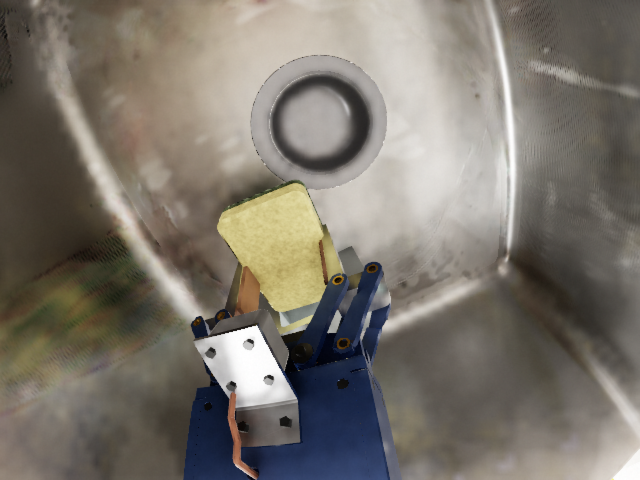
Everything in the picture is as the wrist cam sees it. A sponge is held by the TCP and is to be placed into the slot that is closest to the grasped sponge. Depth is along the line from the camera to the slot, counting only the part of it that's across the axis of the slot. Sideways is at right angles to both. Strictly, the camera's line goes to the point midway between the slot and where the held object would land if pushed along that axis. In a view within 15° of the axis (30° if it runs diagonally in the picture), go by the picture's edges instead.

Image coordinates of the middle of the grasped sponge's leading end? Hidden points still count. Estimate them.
(311, 295)
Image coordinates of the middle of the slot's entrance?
(314, 302)
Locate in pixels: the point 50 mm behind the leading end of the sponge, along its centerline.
(285, 252)
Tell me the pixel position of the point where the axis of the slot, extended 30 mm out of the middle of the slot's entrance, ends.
(299, 277)
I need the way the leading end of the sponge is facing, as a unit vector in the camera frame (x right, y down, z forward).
[0.34, 0.74, 0.57]
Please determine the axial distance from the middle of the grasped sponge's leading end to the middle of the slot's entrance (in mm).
3.3 mm
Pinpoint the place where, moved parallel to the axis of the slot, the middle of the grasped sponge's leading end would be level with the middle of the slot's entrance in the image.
(312, 298)
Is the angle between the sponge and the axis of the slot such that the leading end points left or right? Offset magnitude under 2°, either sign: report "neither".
neither
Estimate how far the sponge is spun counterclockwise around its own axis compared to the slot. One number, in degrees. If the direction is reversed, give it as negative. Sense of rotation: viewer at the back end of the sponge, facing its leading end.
-8
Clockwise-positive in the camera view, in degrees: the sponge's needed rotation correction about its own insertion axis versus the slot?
-8°
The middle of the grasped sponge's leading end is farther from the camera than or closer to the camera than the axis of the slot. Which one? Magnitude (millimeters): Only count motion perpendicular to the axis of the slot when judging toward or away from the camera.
farther, 6.2 mm
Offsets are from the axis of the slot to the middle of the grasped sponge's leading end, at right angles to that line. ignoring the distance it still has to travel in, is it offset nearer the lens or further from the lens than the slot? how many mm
further from the lens, 6.2 mm
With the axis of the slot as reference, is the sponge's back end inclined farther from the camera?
no
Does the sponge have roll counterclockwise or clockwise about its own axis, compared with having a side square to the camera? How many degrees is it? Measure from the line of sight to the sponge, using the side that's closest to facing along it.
clockwise, 18°
